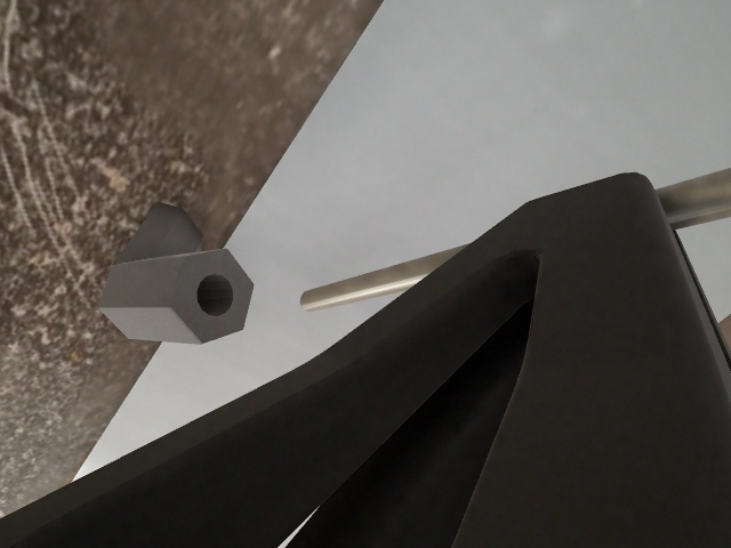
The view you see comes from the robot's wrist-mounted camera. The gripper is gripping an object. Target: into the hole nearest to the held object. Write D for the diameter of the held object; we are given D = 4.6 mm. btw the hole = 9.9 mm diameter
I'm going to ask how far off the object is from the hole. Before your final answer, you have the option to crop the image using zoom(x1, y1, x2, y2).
zoom(160, 160, 460, 460)
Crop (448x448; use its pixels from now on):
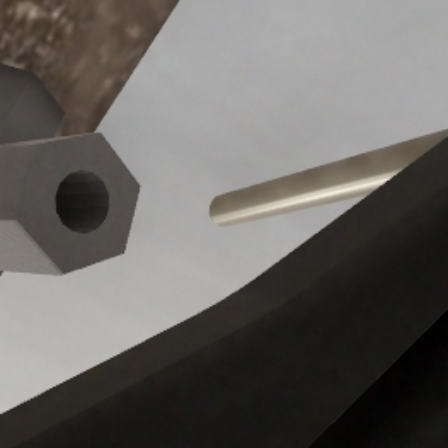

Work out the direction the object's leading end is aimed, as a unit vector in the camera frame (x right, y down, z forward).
[-0.64, 0.18, 0.75]

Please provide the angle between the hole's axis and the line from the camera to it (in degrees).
34 degrees

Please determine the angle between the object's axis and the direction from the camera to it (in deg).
34 degrees

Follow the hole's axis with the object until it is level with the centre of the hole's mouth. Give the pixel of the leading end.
(103, 213)

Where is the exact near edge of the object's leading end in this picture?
(205, 212)

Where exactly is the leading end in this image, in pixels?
(219, 212)

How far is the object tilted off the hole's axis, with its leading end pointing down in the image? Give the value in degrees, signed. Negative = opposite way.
8

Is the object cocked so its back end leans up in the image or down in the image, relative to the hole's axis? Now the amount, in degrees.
up, 8 degrees

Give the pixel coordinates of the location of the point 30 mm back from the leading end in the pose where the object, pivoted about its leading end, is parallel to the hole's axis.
(408, 209)

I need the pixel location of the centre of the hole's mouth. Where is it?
(83, 201)

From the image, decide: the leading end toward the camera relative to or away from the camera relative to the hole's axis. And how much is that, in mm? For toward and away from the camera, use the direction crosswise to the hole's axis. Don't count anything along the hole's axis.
away, 4 mm

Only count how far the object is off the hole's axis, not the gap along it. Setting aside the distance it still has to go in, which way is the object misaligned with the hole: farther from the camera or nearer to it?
Farther

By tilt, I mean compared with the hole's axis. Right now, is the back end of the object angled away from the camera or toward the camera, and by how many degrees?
Toward the camera, 11 degrees

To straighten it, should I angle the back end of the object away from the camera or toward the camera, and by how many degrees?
Away from the camera, 11 degrees

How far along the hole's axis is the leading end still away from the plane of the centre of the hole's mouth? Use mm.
27 mm

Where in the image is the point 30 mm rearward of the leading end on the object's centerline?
(373, 172)

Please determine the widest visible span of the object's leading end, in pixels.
33 px

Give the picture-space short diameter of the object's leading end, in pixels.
27 px
